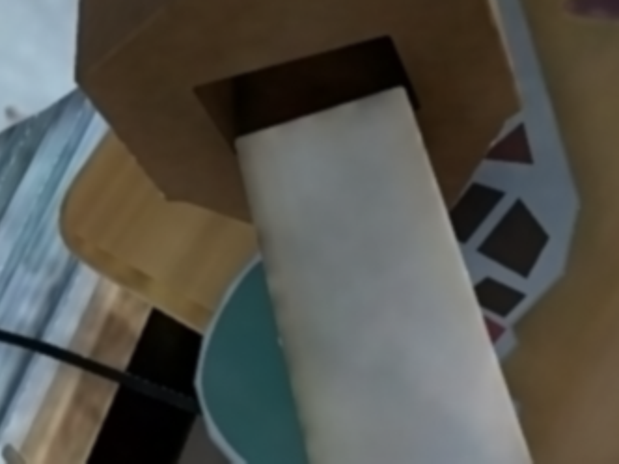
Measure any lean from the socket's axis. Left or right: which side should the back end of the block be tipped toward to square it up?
Left
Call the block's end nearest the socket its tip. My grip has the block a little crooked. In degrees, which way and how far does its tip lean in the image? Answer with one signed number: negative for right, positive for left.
8°
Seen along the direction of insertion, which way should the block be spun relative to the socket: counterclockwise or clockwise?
It should be spun counterclockwise.
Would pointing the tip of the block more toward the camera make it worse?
Yes
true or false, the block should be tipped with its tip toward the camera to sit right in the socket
false
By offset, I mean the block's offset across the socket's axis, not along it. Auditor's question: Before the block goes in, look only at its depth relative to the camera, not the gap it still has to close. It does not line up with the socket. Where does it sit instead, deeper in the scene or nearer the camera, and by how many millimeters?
Deeper in the scene, 2.0 mm
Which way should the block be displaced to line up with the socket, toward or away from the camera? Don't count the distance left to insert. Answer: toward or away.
toward
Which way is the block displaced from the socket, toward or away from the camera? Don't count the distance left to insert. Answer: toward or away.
away
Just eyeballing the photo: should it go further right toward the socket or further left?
It should go further left.
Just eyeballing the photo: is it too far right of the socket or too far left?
It's too far right.
